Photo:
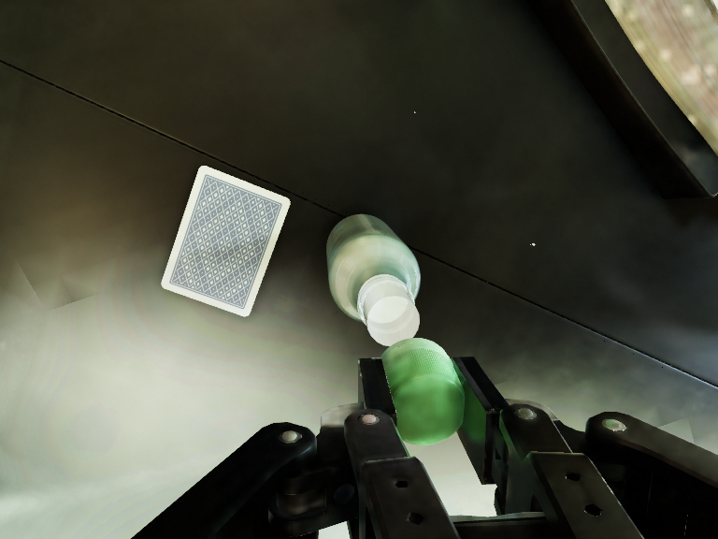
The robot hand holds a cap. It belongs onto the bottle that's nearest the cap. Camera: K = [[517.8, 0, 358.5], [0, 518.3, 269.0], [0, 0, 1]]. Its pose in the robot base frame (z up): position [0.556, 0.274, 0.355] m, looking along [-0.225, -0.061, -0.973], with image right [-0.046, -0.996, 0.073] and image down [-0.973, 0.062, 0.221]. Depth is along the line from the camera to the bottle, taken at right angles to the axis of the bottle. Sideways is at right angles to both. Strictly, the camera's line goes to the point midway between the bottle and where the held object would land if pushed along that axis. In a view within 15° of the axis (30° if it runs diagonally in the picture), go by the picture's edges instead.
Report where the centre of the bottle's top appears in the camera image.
(393, 321)

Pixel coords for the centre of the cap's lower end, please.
(413, 371)

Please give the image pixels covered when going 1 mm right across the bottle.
2.6

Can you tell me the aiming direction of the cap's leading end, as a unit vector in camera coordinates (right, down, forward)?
[-0.07, -0.34, 0.94]

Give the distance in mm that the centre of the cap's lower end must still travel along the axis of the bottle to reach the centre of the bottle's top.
33.3 mm

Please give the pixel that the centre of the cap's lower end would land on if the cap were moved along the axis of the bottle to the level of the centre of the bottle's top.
(398, 336)

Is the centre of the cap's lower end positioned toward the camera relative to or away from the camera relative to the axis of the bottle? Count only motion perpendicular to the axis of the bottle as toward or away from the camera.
away

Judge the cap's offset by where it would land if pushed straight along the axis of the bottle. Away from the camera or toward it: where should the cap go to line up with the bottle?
Toward it

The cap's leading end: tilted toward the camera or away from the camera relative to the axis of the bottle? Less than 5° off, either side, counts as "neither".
toward

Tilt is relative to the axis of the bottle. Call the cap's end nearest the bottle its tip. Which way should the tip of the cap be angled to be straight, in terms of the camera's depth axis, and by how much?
Away from the camera, 7°

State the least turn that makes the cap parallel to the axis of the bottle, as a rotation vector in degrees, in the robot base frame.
[0, 7, 0]

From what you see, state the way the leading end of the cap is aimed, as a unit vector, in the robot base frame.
[0.13, -0.01, -0.99]

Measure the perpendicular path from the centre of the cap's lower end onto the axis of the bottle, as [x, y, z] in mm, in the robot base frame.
[6.2, 1.8, 0.0]

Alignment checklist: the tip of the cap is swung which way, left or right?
right

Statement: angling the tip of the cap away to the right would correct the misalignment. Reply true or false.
false

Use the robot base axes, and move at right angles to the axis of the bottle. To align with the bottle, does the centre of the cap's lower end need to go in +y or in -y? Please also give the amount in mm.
+y, 1.8 mm

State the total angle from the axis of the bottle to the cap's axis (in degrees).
7°
